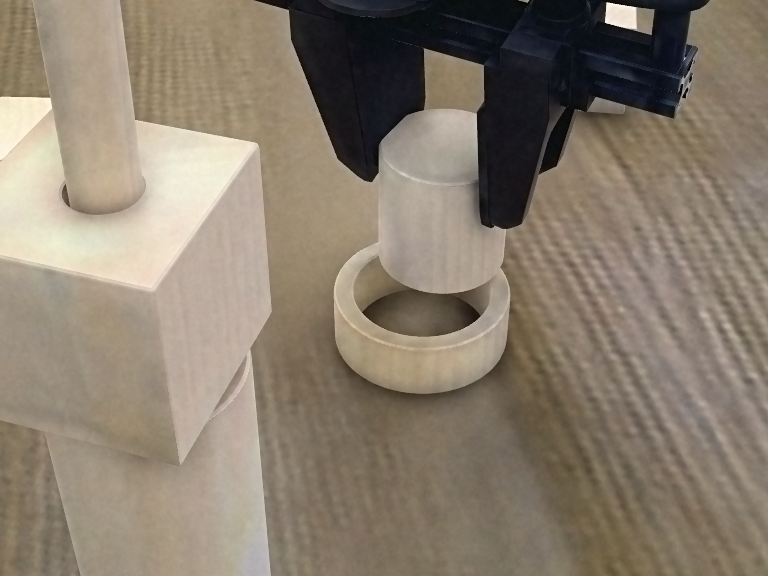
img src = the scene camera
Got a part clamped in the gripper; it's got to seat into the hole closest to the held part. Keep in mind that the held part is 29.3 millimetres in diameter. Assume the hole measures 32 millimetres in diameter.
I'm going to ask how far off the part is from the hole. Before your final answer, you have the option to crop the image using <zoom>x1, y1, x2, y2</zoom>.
<zoom>280, 70, 640, 430</zoom>
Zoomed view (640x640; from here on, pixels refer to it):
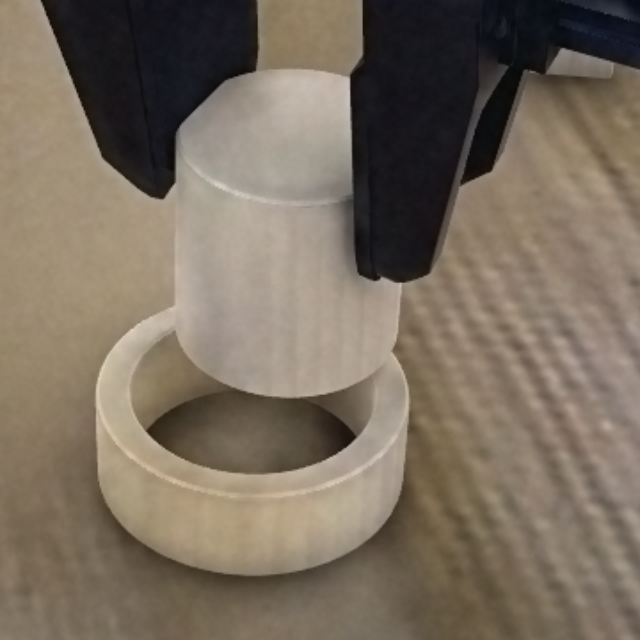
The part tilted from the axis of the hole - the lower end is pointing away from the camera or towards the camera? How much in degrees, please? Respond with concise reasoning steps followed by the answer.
If it were straight, the part would be seen about 51° from end-on
It's seen about 50° from end-on
Its top leans 51 - 50 = 1° towards the camera, so its lower end points away from the camera
Answer: Away, 1 deg
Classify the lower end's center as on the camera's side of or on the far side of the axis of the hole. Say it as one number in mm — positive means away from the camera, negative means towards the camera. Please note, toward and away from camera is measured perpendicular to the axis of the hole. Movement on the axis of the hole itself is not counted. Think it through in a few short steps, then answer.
Lower end at [286, 325], hole at [252, 387]
Gap along the axis ≈ 8.5 mm
Pushed straight in, it lands at [284, 374]
Its miss has a component of 14.6 px away from the camera
Scale that way ≈ 4.86 px/mm
Offset = 14.6 / 4.86 = 3.0 mm
Answer: +3.0
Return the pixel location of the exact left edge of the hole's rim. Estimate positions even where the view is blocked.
[129, 383]
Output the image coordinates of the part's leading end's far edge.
[288, 256]
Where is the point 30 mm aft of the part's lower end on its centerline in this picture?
[294, 137]
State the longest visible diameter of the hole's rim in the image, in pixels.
247 px
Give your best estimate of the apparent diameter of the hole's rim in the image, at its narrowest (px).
160 px
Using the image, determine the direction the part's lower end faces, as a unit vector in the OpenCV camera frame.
[-0.01, 0.75, 0.66]
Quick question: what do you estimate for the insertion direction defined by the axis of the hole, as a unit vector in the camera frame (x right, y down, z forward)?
[0.00, 0.76, 0.65]
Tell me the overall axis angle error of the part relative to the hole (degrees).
1 deg
